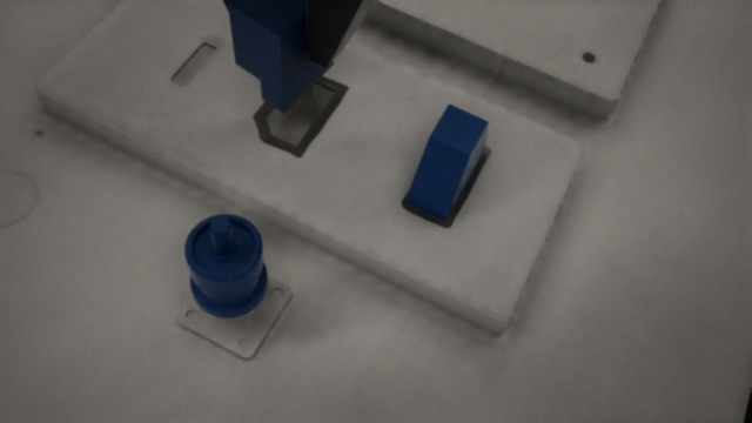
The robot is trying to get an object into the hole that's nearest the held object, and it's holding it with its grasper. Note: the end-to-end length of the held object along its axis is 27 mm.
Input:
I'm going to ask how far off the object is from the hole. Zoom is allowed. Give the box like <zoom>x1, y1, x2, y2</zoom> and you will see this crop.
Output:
<zoom>180, 0, 460, 280</zoom>
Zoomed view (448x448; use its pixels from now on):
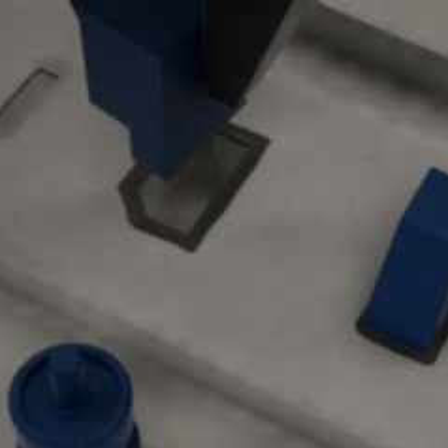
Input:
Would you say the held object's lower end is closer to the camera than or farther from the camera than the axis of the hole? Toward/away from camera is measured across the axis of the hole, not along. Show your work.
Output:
Leading end at (184, 126), hole at (188, 174)
Gap along the axis ≈ 13.3 mm
Pushed straight in, it lands at (184, 189)
Its miss has a component of 14.7 px closer to the camera
Scale that way ≈ 5.61 px/mm
Offset = 14.7 / 5.61 = 2.6 mm
=> Closer
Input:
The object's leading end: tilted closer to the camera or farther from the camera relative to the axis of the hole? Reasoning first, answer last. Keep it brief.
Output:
Leading end at (184, 126)
20 mm back along its center line: (181, 19)
If it were straight, that would be at (183, 12)
The difference has a component of 6.6 px closer to the camera
At about 6.19 px/mm, that's 6.6 / 6.19 = 1.1 mm
Its tail end leans asin(1.1 / 20) = 3° that way, so its leading end points farther from the camera
=> Farther
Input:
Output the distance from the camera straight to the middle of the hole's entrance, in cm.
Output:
17.0 cm
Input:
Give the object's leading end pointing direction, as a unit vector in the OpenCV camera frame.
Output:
[-0.08, 0.47, 0.88]
